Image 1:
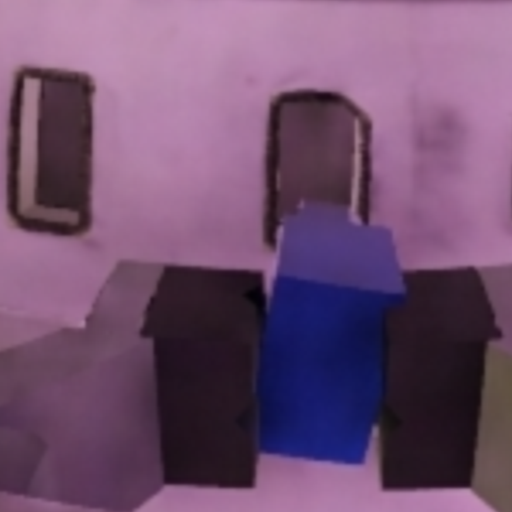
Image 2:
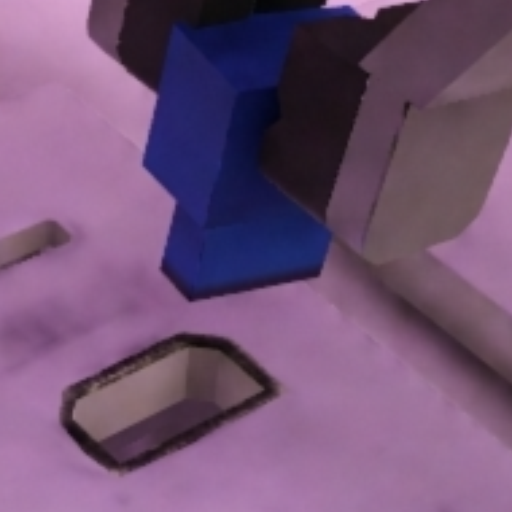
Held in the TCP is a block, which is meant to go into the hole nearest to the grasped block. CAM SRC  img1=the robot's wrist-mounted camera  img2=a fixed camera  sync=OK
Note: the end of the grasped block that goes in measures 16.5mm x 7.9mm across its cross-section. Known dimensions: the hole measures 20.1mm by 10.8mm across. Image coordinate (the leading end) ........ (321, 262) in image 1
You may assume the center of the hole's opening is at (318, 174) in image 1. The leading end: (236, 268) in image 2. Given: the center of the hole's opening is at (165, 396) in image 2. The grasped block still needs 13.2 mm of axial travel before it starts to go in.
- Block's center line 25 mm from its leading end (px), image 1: (320, 369)
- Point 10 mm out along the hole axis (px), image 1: (319, 189)
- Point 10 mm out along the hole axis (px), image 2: (170, 324)
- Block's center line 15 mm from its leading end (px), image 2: (269, 144)
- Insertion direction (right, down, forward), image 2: [-0.13, 0.71, 0.69]
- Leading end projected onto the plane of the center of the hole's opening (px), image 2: (225, 362)
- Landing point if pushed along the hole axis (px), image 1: (318, 235)

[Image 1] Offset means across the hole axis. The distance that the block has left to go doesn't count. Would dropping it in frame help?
No

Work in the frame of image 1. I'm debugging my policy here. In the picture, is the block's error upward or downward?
Downward

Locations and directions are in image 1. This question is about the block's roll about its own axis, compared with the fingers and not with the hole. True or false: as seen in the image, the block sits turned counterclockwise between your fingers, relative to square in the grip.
False

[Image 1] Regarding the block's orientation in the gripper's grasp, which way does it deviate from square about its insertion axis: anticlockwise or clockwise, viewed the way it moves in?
Clockwise

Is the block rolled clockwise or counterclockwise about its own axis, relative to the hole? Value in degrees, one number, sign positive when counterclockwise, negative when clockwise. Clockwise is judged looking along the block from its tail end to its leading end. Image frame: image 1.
-7.3

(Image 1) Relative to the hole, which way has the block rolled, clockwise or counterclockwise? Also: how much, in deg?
Clockwise, 7.3 degrees

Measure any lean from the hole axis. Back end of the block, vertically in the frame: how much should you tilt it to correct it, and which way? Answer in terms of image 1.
8.9°, up

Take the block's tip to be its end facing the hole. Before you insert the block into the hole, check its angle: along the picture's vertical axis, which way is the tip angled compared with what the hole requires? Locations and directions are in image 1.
Up

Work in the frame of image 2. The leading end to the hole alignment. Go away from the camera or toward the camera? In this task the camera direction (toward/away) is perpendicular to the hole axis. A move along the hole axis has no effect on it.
Toward

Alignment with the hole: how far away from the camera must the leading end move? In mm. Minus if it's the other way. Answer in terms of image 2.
-6

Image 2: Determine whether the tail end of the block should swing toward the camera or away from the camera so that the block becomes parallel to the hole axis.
Toward

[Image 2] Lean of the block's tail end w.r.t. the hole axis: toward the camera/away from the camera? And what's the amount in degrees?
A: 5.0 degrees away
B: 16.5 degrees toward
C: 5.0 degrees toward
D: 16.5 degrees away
A
